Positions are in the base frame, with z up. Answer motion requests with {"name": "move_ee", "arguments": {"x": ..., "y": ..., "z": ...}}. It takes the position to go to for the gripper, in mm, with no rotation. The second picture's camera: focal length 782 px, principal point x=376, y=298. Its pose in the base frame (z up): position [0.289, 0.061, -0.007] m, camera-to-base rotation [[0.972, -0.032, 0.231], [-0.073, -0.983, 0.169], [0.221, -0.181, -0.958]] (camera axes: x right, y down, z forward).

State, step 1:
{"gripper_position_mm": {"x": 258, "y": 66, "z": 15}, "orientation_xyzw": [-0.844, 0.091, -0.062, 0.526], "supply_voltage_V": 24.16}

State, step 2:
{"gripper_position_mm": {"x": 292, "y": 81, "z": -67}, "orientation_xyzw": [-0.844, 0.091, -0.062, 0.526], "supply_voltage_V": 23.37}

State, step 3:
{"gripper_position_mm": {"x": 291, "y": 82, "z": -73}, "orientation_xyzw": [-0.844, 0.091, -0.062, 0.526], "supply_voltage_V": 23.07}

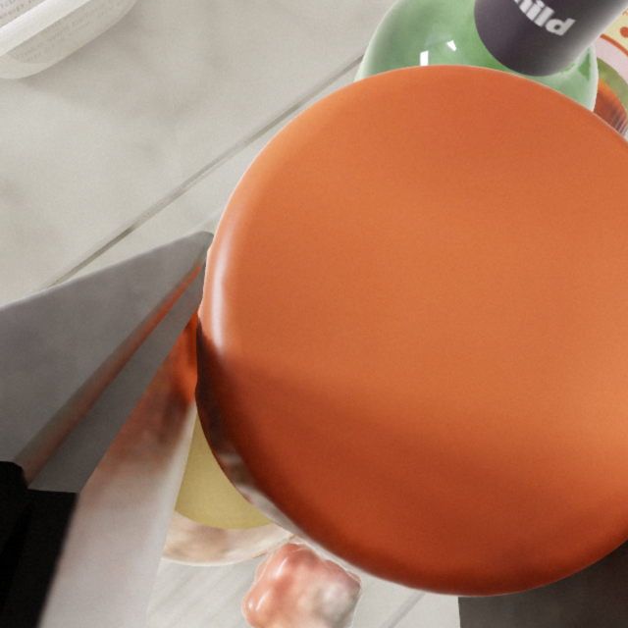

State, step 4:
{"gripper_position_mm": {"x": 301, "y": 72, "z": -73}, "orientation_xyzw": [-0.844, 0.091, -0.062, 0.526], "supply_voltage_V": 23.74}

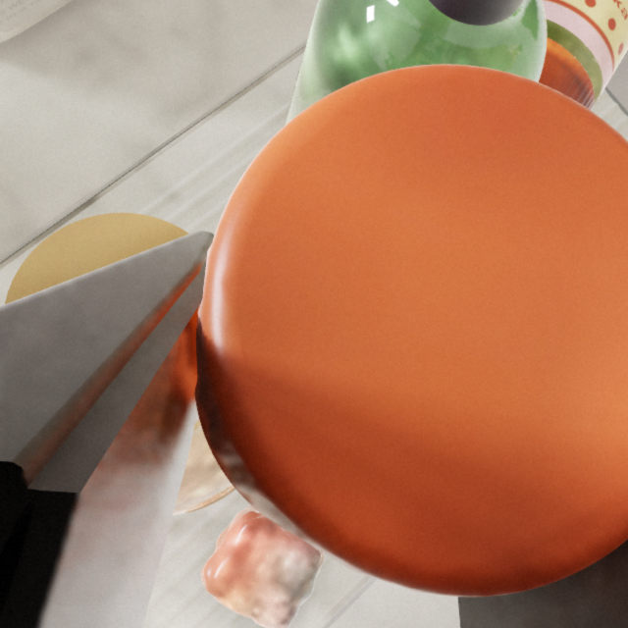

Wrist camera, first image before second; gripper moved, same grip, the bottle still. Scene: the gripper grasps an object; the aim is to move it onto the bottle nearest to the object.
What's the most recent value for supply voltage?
23.74 V

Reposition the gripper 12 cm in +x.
{"name": "move_ee", "arguments": {"x": 421, "y": 72, "z": -73}}

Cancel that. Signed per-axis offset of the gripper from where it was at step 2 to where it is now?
{"x": 9, "y": -9, "z": -6}
